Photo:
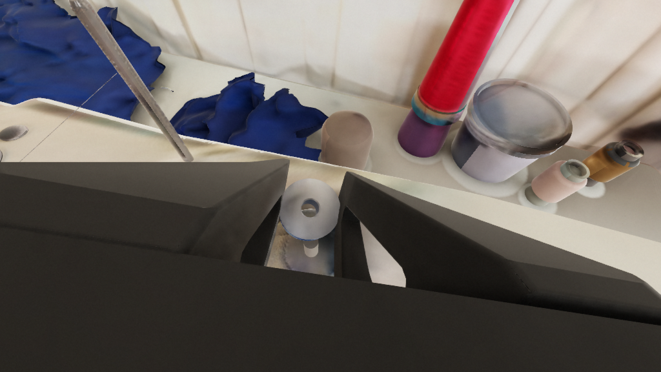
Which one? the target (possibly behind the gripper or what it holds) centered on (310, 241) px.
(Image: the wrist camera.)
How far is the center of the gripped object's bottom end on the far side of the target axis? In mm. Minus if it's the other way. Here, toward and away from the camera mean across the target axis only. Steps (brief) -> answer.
Leading end at (307,211), target at (310,241)
Gap along the axis ≈ 5.7 mm
Pushed straight on, it lands at (308,217)
Its miss has a component of 23.5 px away from the camera
Scale that way ≈ 2.51 px/mm
Offset = 23.5 / 2.51 = 9.4 mm
Answer: 9.4

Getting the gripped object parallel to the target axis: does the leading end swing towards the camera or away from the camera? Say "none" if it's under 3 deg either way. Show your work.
Leading end at (307,211)
10 mm back along its center line: (310,207)
If it were straight, that would be at (307,199)
The difference has a component of 7.4 px towards the camera
At about 2.7 px/mm, that's 7.4 / 2.7 = 2.7 mm
Its tail end leans asin(2.7 / 10) = 16° that way, so its leading end points away from the camera
Answer: Towards

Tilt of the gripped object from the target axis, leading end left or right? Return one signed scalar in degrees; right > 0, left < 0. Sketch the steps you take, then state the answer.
Leading end at (307,211)
10 mm back along its center line: (310,207)
If it were straight, that would be at (307,199)
The difference has a component of 3.1 px right
At about 2.99 px/mm, that's 3.1 / 2.99 = 1.0 mm
Its tail end leans asin(1.0 / 10) = 6° that way, so its leading end points left
Answer: -6
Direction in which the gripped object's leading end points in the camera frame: [-0.17, 0.23, 0.96]
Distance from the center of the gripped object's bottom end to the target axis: 9.4 mm
